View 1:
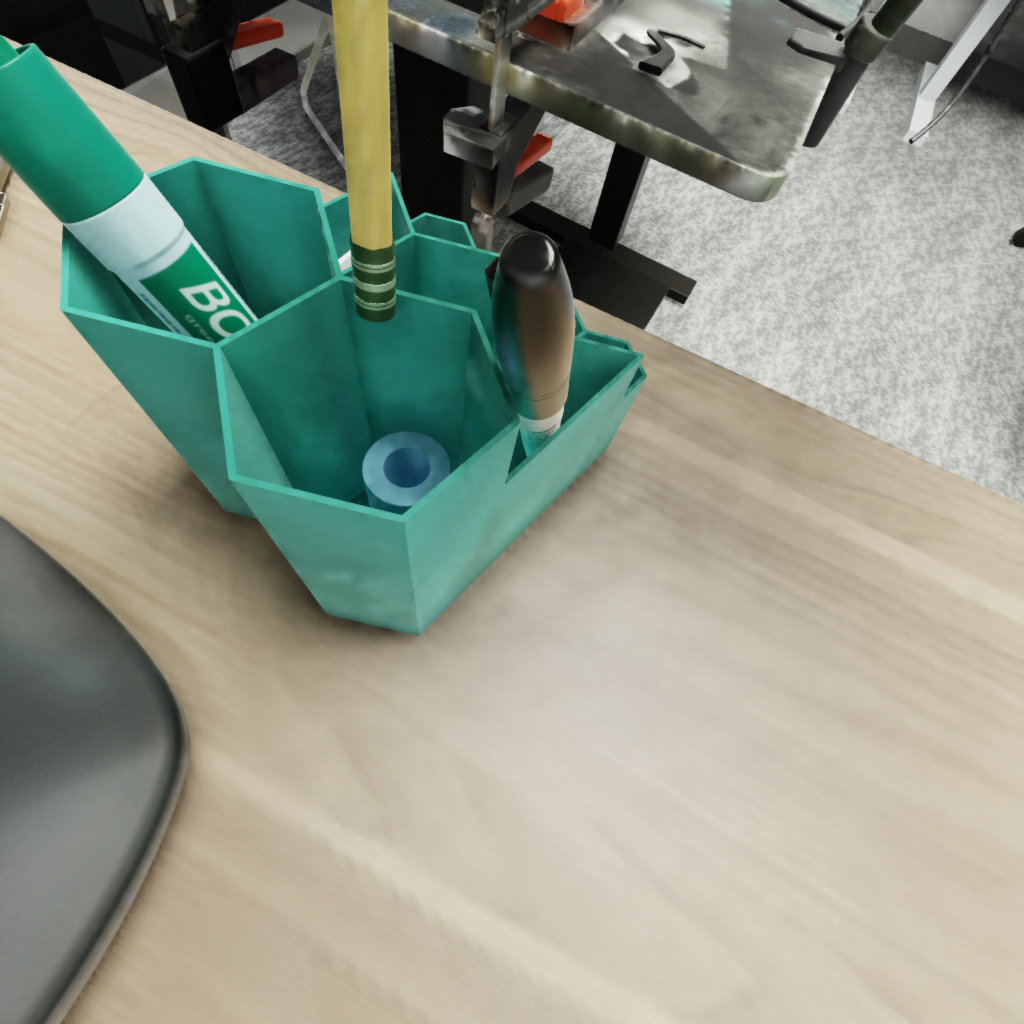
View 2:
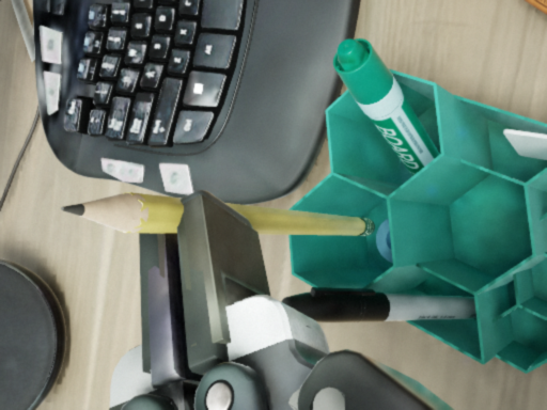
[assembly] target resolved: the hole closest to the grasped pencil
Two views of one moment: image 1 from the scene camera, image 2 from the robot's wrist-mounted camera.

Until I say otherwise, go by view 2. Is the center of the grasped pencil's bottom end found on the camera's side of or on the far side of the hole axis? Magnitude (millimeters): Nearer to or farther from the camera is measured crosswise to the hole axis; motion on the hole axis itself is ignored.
camera's side, 5.2 mm

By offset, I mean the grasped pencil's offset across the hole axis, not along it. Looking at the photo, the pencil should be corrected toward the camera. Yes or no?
No
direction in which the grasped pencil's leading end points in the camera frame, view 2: [0.41, 0.05, 0.91]

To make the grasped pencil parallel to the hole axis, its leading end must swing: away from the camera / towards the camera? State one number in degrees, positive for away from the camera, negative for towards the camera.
-9

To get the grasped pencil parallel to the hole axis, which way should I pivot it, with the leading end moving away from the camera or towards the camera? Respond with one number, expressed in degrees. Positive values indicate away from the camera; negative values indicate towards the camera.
-9
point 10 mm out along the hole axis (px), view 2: (390, 239)
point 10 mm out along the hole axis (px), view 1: (405, 447)

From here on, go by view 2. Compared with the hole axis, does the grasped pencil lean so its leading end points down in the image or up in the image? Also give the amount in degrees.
0°

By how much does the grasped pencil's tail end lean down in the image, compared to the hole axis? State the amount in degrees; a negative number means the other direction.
0
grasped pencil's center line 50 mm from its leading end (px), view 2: (328, 224)
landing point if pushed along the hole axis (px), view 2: (407, 227)
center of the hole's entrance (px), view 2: (398, 239)
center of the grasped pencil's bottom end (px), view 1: (376, 311)
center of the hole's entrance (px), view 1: (407, 467)
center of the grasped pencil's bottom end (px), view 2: (366, 226)
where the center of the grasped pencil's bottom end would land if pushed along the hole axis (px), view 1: (393, 446)
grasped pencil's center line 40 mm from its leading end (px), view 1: (362, 56)
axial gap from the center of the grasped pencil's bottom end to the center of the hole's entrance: 49.2 mm
